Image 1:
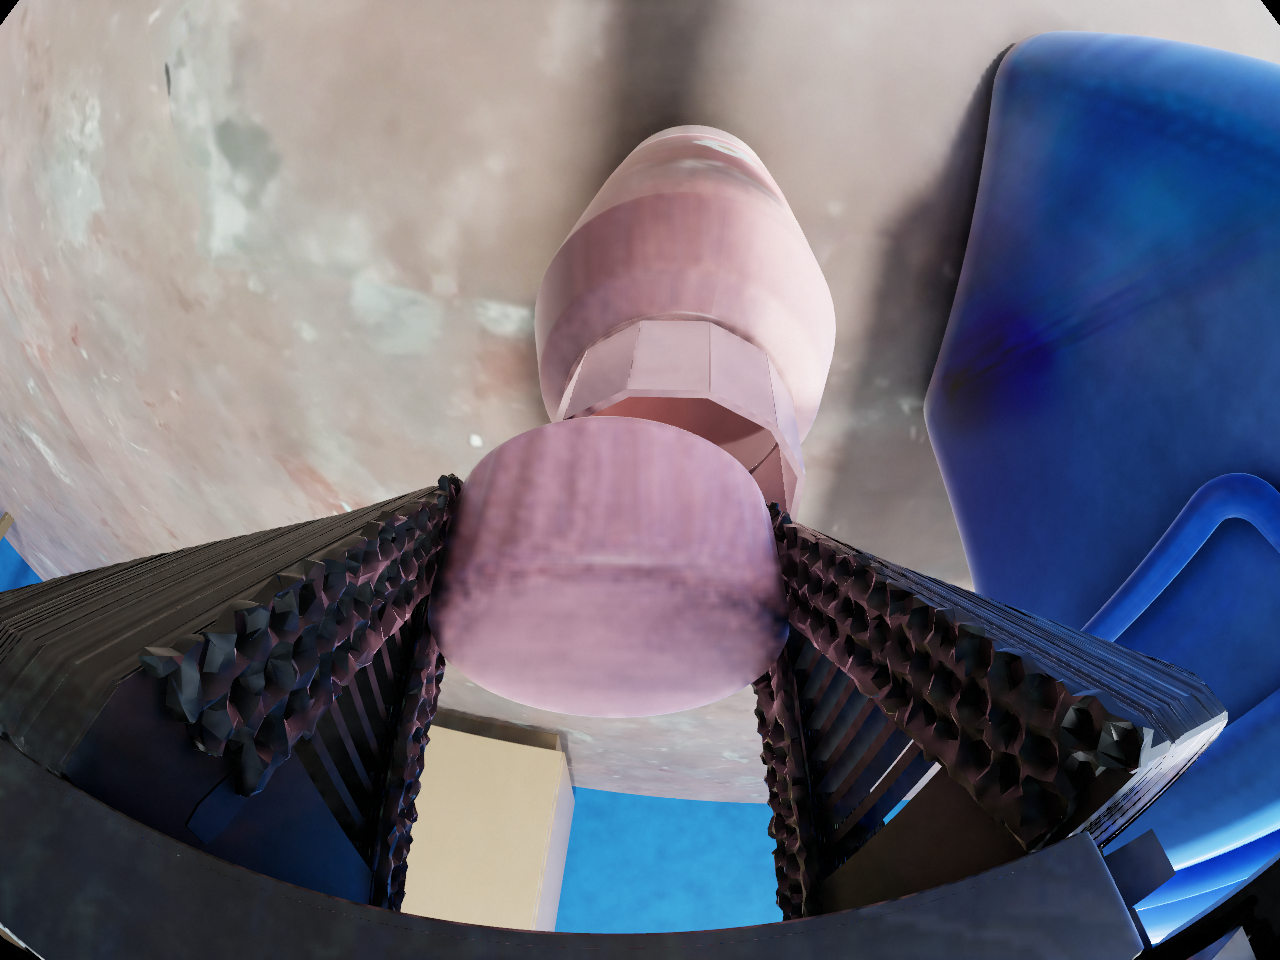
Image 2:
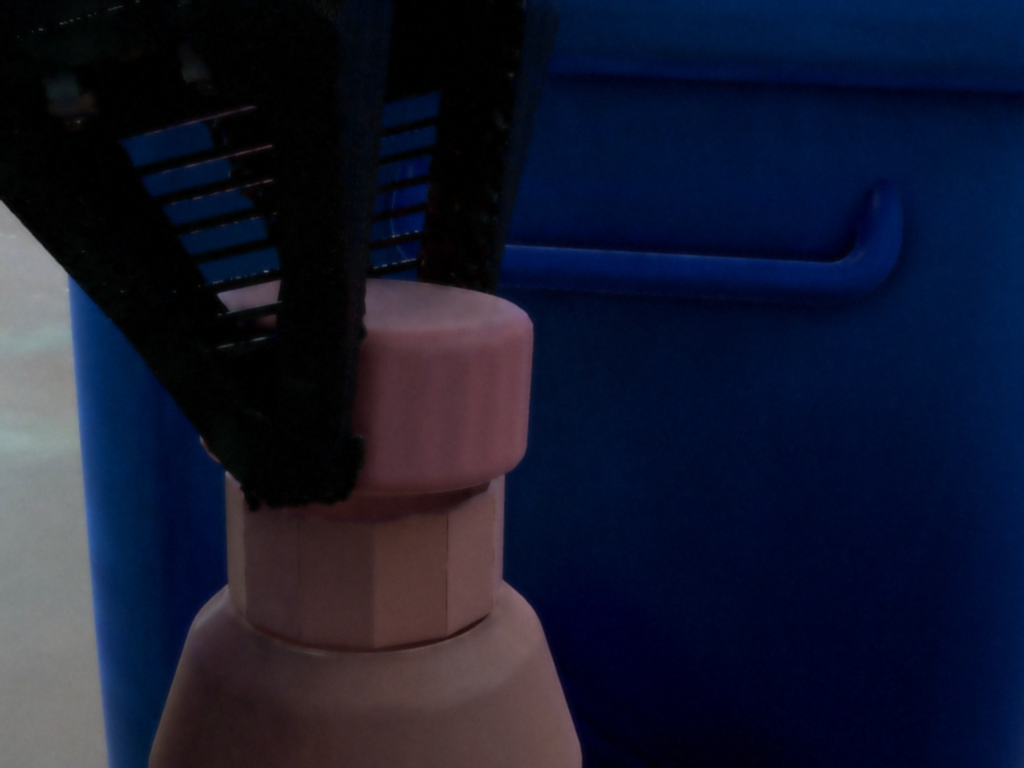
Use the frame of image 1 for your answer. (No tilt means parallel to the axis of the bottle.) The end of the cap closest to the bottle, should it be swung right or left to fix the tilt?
It should be swung right.

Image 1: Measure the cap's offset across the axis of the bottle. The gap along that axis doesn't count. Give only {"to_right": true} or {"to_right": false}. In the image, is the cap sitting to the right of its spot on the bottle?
{"to_right": false}

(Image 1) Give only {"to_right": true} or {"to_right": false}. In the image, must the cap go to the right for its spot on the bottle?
{"to_right": true}

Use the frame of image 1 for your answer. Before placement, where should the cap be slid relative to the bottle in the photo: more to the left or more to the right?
It should be slid more to the right.

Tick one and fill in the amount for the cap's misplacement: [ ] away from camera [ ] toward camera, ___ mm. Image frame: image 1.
Away from camera, 3 mm

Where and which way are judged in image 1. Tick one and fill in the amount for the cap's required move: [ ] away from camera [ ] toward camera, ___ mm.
Toward camera, 3 mm

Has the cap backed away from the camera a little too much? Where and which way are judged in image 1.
Yes
